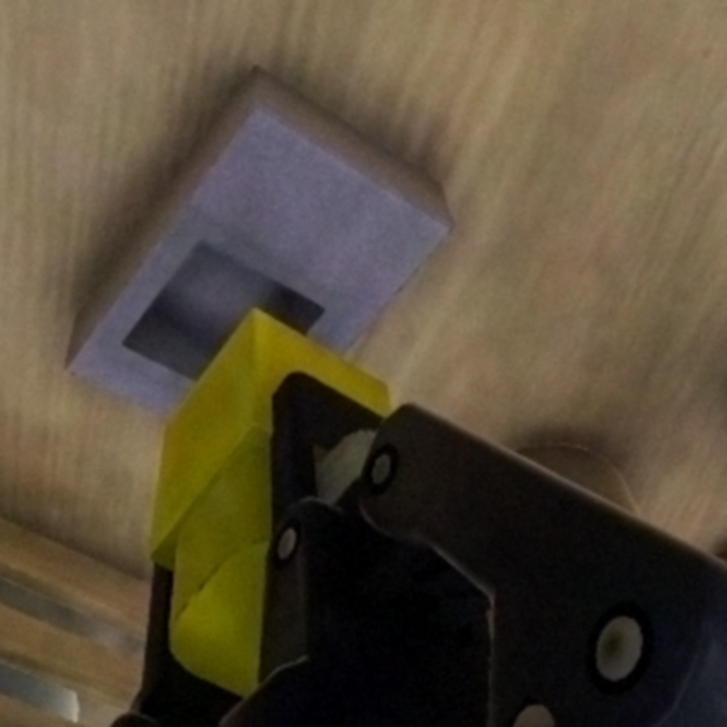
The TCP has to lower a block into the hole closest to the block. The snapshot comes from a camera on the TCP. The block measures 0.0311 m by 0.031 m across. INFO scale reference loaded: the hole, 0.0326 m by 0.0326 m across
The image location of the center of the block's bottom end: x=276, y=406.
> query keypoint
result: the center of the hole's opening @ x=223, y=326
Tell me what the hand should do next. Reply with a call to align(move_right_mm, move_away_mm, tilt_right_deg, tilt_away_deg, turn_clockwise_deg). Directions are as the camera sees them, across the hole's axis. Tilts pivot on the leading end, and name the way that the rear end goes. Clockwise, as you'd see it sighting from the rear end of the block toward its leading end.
align(-10.7, 4.6, 1, 7, 0)
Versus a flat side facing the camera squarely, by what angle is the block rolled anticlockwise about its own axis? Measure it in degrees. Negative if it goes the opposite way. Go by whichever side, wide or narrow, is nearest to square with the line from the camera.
-35.8
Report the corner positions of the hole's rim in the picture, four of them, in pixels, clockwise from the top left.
x=199, y=238, x=326, y=309, x=244, y=406, x=120, y=344
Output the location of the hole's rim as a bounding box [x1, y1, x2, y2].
[120, 238, 326, 406]
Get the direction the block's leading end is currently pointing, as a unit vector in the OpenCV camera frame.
[-0.06, -0.43, 0.90]
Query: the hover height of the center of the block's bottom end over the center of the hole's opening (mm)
32.7 mm
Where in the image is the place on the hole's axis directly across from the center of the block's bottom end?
x=220, y=425
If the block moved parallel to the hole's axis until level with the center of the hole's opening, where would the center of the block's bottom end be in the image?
x=272, y=309
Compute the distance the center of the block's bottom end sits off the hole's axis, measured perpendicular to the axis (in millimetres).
11.7 mm
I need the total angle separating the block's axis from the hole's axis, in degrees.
7.0°
